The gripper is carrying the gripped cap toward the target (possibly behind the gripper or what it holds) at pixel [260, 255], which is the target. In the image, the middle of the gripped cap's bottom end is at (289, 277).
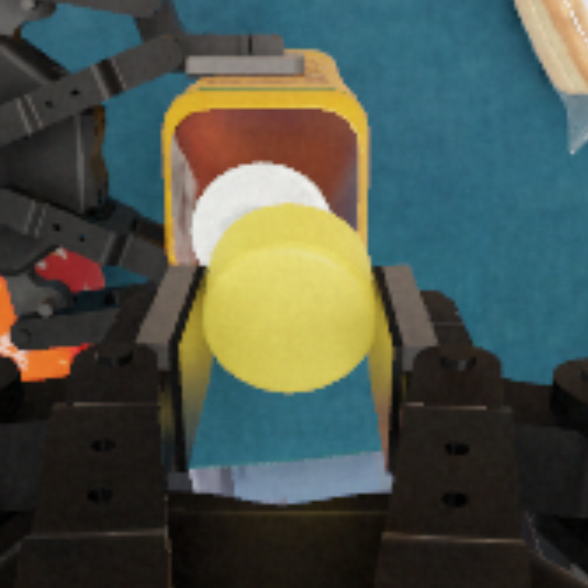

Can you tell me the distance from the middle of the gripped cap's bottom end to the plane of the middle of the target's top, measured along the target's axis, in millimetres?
20.5 mm

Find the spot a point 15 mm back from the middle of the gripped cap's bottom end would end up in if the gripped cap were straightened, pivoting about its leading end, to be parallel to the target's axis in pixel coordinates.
(289, 305)

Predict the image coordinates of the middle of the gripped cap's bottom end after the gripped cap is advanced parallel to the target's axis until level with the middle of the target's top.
(289, 245)

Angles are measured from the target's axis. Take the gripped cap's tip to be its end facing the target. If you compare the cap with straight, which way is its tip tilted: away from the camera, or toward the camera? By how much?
Toward the camera, 9 degrees

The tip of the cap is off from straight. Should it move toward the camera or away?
away

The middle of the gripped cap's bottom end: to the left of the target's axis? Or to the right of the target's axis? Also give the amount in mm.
Right, 6.1 mm

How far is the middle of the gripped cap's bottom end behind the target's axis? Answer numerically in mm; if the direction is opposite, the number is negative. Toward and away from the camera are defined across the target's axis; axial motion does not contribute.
-2.7

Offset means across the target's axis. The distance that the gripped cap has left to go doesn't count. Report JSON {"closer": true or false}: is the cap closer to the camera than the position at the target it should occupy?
{"closer": true}
